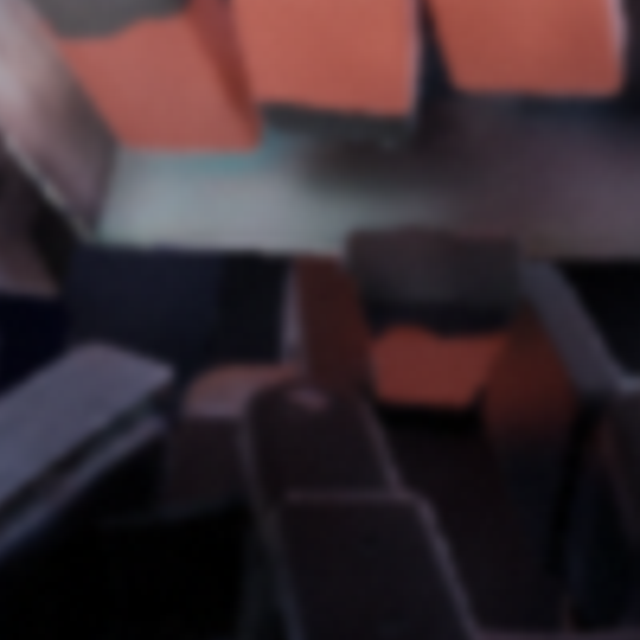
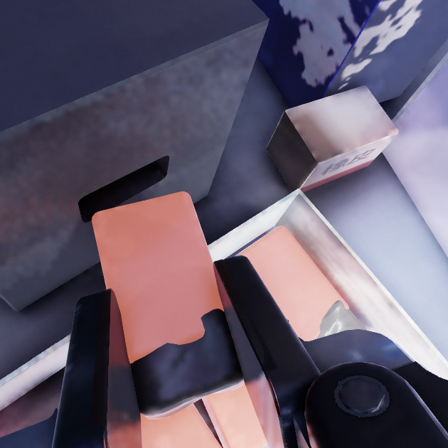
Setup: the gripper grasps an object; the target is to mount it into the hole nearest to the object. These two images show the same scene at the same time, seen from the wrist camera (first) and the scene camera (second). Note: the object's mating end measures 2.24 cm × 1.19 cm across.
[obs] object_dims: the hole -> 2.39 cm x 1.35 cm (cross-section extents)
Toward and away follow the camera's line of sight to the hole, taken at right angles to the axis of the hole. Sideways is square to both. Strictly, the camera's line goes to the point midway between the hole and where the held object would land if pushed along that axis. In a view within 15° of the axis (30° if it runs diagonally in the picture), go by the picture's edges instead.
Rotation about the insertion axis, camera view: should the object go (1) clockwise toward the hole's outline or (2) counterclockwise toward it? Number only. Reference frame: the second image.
1
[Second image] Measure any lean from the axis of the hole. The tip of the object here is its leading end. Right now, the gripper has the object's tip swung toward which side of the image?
Right
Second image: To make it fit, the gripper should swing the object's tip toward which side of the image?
Left
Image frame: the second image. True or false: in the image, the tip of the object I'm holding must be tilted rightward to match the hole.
False
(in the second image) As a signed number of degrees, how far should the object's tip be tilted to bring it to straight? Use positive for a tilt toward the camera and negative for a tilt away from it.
+11°
